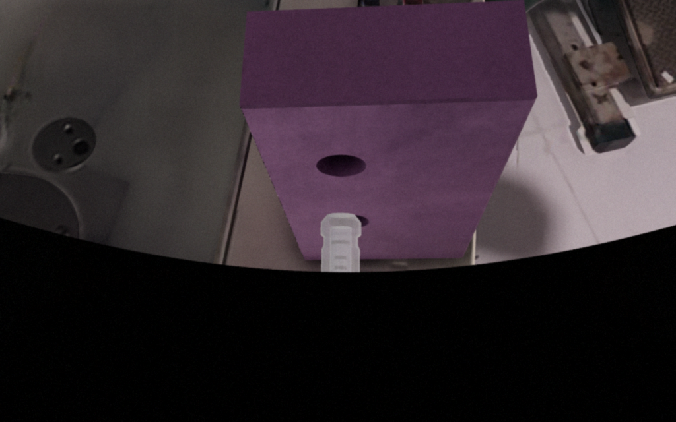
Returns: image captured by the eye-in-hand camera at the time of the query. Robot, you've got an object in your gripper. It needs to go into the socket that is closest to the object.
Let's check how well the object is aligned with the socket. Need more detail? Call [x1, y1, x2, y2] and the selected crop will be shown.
[260, 150, 400, 290]
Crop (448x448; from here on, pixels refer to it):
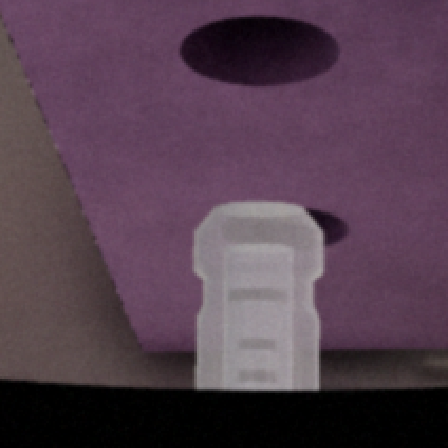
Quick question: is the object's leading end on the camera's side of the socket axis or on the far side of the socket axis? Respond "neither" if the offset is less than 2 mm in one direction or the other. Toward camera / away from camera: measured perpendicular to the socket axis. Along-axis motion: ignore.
far side
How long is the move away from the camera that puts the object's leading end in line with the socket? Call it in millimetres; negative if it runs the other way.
-6.3
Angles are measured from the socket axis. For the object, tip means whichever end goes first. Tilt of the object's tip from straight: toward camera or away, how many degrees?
Toward, 11°
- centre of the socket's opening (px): (259, 52)
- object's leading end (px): (259, 209)
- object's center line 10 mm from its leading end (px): (258, 337)
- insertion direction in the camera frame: [0.01, -0.93, 0.37]
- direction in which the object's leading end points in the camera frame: [0.01, -0.98, 0.18]
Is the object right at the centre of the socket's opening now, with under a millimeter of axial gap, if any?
no
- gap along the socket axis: 10.5 mm
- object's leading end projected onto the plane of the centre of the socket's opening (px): (260, 86)
